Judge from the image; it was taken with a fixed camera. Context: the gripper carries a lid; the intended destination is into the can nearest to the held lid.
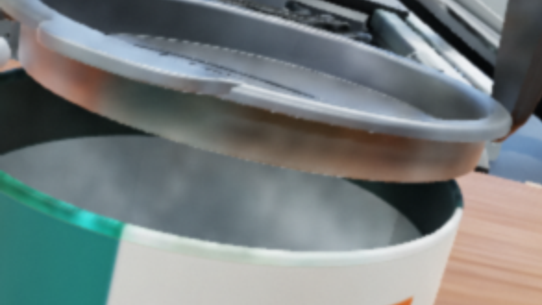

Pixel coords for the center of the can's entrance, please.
x=244, y=143
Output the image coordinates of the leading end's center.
x=275, y=105
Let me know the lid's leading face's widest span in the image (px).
473
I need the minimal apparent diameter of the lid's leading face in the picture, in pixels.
98
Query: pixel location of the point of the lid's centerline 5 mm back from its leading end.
x=283, y=71
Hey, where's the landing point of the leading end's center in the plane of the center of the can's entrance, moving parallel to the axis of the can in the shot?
x=266, y=140
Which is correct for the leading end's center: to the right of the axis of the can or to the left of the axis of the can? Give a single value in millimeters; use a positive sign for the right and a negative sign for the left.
2.7
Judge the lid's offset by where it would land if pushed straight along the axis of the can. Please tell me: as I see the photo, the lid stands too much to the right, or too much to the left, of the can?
Too much to the right
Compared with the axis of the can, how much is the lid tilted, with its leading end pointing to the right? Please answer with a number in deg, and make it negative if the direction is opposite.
0
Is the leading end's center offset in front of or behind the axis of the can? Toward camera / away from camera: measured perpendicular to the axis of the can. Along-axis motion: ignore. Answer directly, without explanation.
Behind
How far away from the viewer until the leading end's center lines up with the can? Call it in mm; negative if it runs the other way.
-3.3
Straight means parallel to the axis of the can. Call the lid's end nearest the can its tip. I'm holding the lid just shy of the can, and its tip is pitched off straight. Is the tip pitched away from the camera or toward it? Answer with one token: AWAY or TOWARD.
TOWARD
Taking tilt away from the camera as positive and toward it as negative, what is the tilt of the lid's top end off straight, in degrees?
+4°
